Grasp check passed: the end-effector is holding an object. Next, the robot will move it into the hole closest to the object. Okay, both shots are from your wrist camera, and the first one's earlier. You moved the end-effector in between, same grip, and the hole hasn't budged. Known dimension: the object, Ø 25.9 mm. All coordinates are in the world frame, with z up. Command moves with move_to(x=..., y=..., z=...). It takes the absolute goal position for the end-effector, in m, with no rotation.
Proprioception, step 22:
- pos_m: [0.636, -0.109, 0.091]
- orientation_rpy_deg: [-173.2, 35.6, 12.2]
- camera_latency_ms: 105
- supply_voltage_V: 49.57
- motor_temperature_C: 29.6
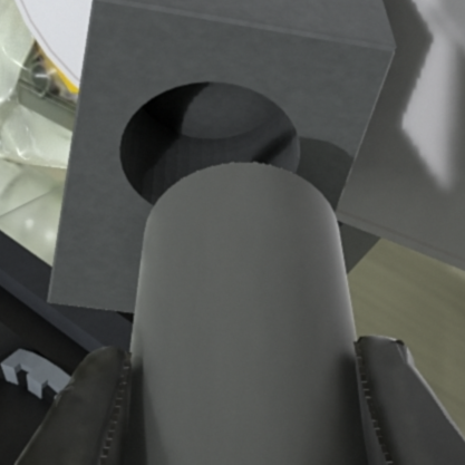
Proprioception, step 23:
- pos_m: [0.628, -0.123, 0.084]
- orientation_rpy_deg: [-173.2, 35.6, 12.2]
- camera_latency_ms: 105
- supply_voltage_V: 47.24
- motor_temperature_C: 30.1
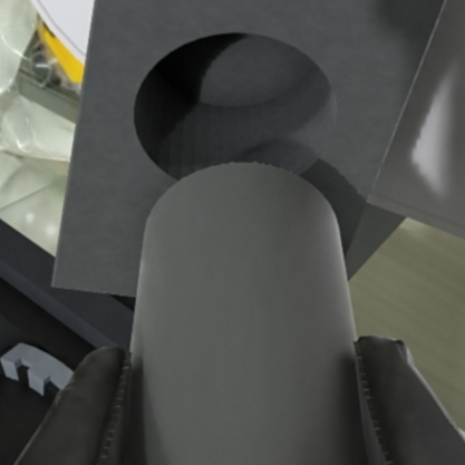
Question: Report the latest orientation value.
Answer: [-173.2, 35.6, 12.2]
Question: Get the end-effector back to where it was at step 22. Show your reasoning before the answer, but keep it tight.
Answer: Now at [0.628, -0.123, 0.084]
Move by [0.008, 0.014, 0.007]
x: 0.628 + 0.008 = 0.636
y: -0.123 + 0.014 = -0.109
z: 0.084 + 0.007 = 0.091
Final answer: move_to(x=0.636, y=-0.109, z=0.091)
